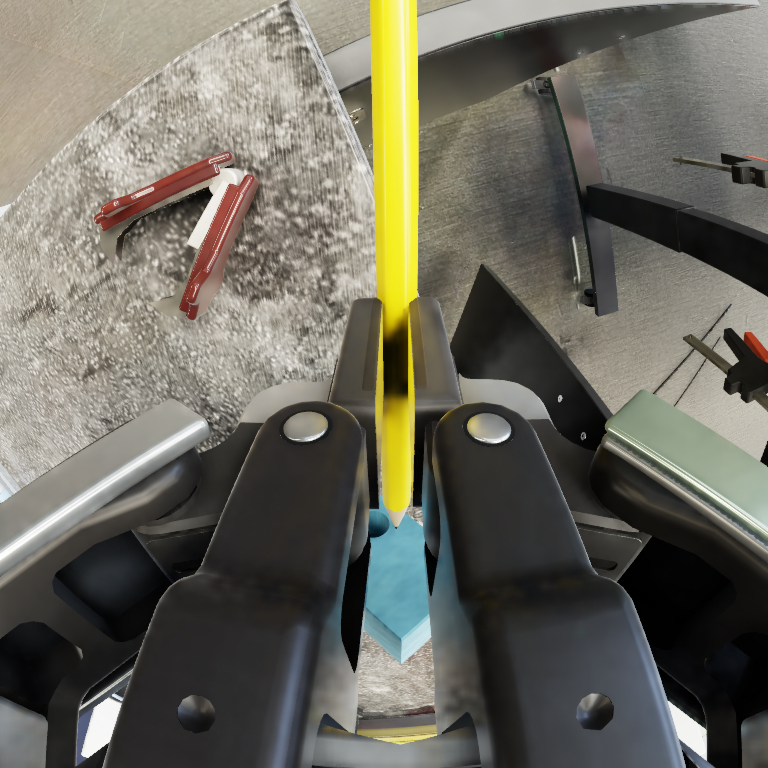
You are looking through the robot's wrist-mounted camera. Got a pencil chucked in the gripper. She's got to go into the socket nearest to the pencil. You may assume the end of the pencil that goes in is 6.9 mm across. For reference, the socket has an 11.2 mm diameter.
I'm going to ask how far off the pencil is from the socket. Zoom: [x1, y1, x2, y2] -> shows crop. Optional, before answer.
[320, 450, 460, 590]
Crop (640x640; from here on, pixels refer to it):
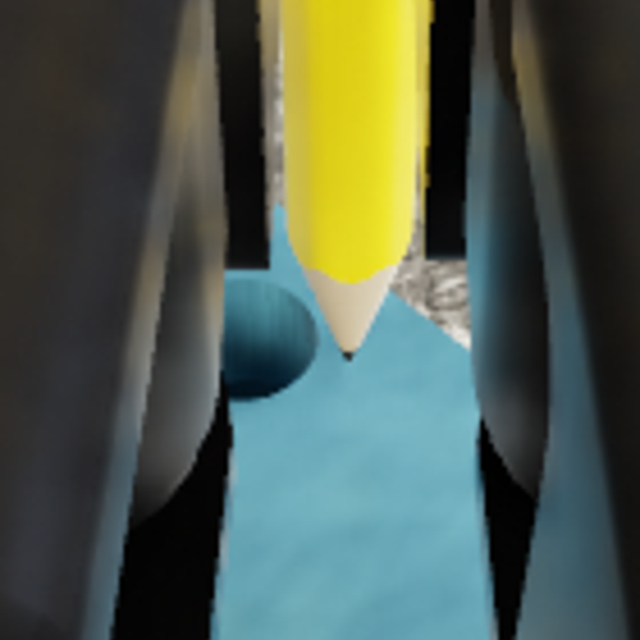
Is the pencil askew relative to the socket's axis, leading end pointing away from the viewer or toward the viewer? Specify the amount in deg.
1.3 degrees away
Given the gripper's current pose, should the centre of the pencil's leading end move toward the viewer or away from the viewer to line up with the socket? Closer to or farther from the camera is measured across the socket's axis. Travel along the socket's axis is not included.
Away
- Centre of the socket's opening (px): (239, 338)
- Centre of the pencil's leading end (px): (348, 360)
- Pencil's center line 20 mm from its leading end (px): (350, 172)
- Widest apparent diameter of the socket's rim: 158 px
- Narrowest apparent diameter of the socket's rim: 122 px
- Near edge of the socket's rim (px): (240, 401)
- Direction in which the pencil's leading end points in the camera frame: [0.02, 0.83, 0.55]
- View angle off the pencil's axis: 35.6 degrees
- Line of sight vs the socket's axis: 37.7 degrees
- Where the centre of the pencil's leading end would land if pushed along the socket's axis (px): (348, 364)
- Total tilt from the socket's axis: 1.4 degrees
